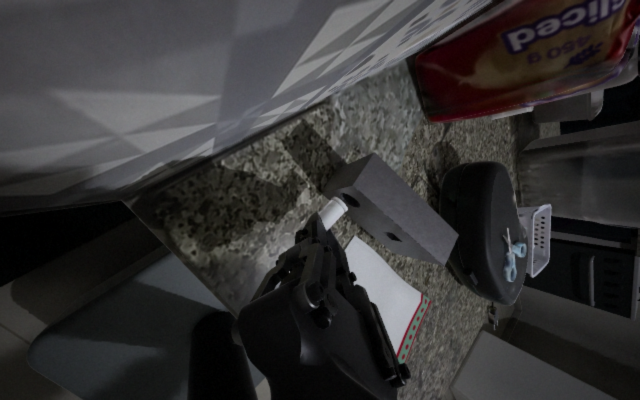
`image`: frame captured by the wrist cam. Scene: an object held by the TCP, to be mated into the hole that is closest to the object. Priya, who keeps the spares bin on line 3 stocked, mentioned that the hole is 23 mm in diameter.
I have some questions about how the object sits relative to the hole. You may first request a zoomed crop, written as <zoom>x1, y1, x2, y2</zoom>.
<zoom>300, 150, 400, 250</zoom>
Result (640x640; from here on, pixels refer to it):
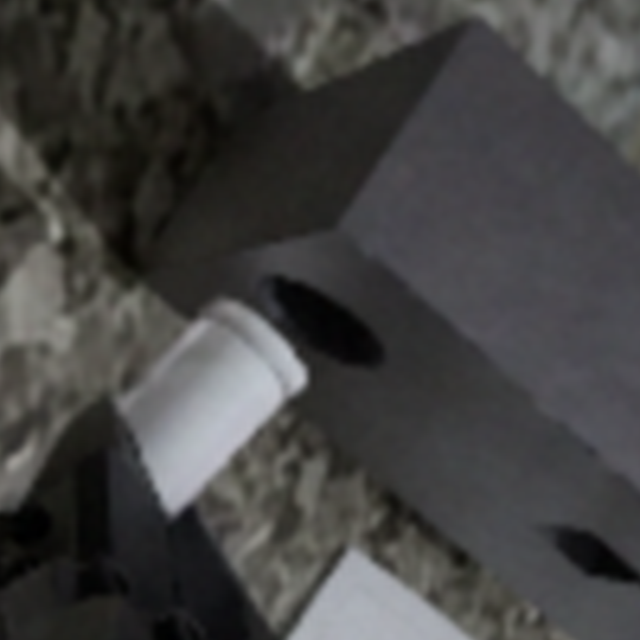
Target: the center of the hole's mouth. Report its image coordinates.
(317, 322)
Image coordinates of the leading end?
(260, 339)
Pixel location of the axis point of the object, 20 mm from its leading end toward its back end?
(167, 435)
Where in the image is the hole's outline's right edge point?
(383, 364)
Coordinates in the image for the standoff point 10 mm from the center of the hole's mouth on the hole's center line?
(282, 375)
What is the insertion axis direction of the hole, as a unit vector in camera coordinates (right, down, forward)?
[0.56, -0.79, 0.26]
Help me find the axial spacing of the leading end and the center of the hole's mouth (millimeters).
7.8 mm
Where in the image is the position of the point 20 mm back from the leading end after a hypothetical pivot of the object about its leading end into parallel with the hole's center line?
(186, 449)
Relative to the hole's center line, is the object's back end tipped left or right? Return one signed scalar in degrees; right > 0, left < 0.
-10
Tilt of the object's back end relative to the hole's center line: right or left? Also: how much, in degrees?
left, 10°
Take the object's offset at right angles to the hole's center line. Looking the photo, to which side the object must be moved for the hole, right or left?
Right
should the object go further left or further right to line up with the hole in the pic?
further right
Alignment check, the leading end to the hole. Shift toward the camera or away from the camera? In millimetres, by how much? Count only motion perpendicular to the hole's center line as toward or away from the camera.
Hard to tell from this view: probably between 4.0 mm toward and 9.0 mm away. I'd look again from closer, or from another side.
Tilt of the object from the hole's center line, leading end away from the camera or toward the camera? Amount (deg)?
toward, 3°
